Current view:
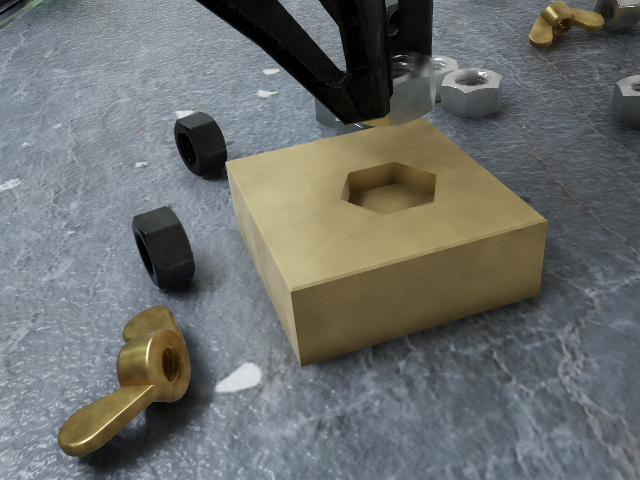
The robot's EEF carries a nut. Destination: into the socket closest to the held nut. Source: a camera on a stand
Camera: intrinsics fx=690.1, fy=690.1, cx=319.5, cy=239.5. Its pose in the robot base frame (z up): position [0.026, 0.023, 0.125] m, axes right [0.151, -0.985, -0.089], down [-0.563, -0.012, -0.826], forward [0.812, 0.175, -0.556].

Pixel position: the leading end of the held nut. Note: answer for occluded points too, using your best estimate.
(395, 108)
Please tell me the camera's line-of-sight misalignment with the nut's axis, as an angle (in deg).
64
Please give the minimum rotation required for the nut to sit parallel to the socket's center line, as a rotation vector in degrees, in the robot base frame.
[8, 3, 0]
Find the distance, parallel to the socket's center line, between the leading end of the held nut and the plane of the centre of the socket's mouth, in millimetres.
16 mm
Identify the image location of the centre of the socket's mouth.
(389, 186)
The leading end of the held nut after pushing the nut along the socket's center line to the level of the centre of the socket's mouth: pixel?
(396, 157)
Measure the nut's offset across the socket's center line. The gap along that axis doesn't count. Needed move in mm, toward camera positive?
18 mm
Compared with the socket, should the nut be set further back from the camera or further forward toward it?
Further forward
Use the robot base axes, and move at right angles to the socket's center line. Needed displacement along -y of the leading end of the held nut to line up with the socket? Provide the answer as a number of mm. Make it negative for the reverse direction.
-1
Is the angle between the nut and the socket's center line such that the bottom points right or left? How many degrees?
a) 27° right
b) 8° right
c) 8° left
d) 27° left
b
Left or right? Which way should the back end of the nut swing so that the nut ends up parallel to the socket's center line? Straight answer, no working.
Right
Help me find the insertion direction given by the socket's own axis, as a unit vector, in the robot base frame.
[0.00, 0.00, -1.00]
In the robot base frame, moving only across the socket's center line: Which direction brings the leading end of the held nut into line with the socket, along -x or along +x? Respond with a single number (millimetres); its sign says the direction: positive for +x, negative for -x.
-18
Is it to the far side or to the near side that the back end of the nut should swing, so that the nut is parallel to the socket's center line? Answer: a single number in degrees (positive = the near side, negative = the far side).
-2
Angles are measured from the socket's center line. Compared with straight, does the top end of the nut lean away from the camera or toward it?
toward
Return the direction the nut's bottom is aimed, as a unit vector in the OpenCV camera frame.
[0.22, 0.79, 0.57]
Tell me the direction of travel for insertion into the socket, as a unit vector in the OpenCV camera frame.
[0.09, 0.83, 0.56]
